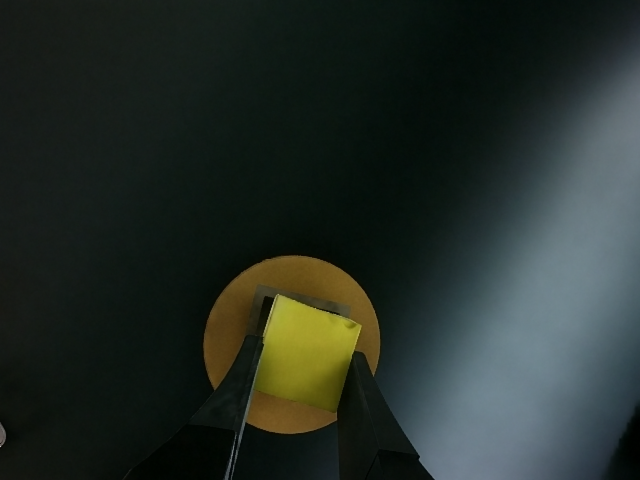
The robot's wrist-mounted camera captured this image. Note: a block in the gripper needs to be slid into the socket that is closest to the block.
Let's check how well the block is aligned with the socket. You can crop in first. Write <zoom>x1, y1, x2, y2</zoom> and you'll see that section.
<zoom>200, 240, 390, 430</zoom>
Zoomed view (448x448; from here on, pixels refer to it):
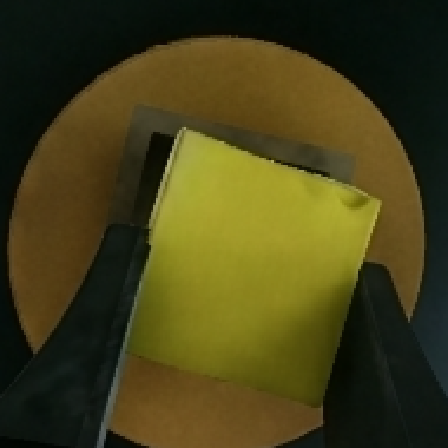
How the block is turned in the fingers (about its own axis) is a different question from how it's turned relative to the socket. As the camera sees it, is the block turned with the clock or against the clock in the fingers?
with
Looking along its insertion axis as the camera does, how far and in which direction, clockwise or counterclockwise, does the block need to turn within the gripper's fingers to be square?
It needs to turn 6° counterclockwise in the fingers.
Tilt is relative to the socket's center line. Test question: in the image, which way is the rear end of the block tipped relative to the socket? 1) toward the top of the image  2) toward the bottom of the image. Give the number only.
1
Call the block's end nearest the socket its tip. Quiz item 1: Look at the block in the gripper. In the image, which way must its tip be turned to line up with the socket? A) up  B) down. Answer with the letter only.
A
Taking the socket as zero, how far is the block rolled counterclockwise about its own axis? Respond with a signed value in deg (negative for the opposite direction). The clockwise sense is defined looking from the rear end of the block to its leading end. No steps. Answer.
-5
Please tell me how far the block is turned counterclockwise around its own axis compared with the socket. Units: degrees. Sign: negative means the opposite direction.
-5
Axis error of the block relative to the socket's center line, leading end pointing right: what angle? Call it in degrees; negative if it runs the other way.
0
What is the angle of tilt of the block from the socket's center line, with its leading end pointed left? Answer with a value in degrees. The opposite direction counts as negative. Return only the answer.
0
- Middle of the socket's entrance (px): [222, 245]
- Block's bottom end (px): [234, 247]
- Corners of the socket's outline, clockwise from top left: [150, 131], [333, 169], [292, 358], [107, 324]
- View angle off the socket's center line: 13°
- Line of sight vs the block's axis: 7°
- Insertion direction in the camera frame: [-0.12, 0.03, 0.99]
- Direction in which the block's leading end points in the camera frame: [-0.12, 0.14, 0.98]
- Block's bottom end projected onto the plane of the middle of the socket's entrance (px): [233, 242]
